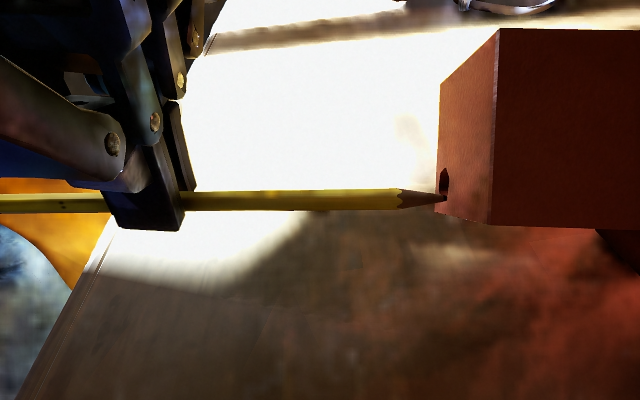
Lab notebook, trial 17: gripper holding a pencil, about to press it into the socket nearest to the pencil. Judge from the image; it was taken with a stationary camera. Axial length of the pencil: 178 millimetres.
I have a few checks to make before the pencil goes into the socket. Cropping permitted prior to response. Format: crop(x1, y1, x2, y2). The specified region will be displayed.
crop(340, 110, 490, 260)
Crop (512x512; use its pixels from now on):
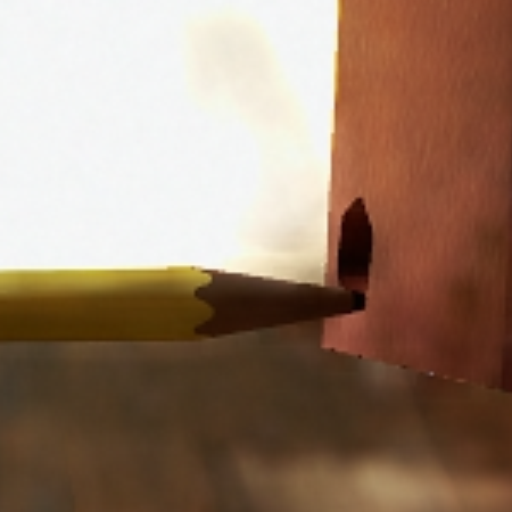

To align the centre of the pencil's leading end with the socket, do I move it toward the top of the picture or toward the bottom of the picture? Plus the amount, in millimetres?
Up, 5 mm

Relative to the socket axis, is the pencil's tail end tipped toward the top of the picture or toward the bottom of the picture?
Down

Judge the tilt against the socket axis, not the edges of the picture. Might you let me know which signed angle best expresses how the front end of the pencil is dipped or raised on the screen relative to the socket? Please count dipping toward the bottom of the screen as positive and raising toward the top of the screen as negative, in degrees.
-3°

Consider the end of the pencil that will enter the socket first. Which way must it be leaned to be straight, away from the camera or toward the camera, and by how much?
Away from the camera, 3°

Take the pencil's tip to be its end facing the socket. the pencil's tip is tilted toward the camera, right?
yes

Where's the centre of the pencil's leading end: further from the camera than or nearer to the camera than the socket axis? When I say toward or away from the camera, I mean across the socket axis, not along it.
Nearer

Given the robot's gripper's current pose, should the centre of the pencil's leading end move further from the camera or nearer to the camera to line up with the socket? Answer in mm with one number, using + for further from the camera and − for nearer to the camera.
9

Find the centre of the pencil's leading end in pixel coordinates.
(367, 301)

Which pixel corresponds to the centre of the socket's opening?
(354, 253)

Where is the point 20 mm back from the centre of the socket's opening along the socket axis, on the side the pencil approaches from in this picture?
(162, 247)

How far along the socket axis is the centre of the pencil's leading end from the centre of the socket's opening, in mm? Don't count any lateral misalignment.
1 mm

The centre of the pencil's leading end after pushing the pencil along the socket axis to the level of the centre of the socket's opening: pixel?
(379, 301)

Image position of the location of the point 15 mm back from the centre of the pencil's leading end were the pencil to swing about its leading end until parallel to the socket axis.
(213, 296)

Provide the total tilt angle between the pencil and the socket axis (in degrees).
4 degrees
